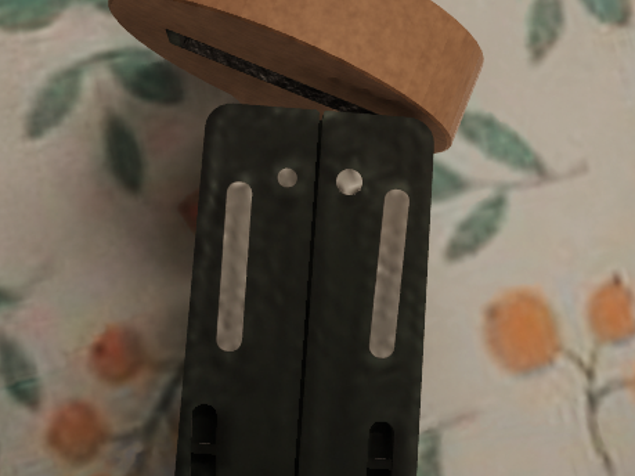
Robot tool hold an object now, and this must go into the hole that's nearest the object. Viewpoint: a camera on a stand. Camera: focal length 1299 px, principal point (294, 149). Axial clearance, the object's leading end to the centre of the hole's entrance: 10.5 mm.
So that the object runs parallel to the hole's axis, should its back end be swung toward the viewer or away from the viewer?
away
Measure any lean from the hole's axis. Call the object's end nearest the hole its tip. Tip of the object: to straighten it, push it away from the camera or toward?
Toward
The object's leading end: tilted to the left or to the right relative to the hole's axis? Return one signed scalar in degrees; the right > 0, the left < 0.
-18
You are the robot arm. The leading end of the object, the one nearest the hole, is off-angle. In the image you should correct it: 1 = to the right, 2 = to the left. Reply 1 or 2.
1
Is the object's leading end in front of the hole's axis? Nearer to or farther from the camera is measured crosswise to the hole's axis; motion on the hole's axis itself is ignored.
yes
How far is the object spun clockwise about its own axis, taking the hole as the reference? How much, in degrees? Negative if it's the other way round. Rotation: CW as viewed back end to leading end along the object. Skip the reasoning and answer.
1
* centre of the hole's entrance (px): (277, 80)
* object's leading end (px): (319, 115)
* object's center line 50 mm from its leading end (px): (307, 300)
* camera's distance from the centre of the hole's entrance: 38.2 cm
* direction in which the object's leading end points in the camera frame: [0.07, -0.98, 0.19]
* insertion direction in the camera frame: [0.38, -0.91, 0.16]
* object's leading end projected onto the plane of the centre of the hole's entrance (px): (334, 80)
